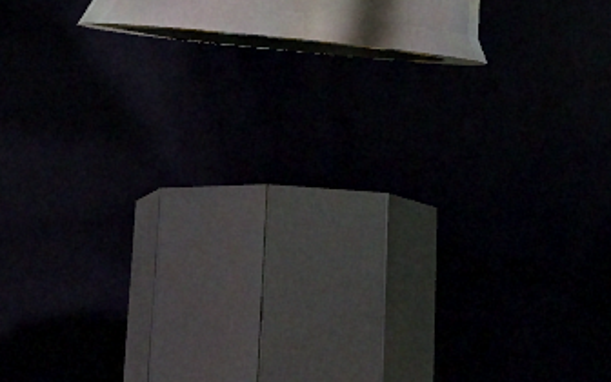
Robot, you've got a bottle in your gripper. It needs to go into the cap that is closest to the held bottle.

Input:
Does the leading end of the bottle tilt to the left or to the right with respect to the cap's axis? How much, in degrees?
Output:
4° left
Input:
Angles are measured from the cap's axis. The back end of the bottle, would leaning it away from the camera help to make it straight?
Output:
Yes
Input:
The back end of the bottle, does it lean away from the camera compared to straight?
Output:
No
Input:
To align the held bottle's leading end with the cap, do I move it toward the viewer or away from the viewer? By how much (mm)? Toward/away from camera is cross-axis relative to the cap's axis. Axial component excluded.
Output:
Hard to tell from this view: somewhere between 12.0 mm toward and 2.0 mm away. I'd look again from closer, or from another side.
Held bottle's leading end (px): (286, 202)
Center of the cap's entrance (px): (285, 45)
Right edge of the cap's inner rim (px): (447, 60)
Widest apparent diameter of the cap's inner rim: 324 px
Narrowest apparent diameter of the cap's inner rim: 11 px
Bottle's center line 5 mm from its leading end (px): (282, 290)
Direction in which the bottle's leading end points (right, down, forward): [0.02, -0.96, 0.27]
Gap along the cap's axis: 9.0 mm
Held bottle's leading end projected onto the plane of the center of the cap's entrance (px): (301, 47)
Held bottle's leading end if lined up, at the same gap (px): (269, 201)
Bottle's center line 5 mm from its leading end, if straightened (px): (277, 289)
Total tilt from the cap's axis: 11°
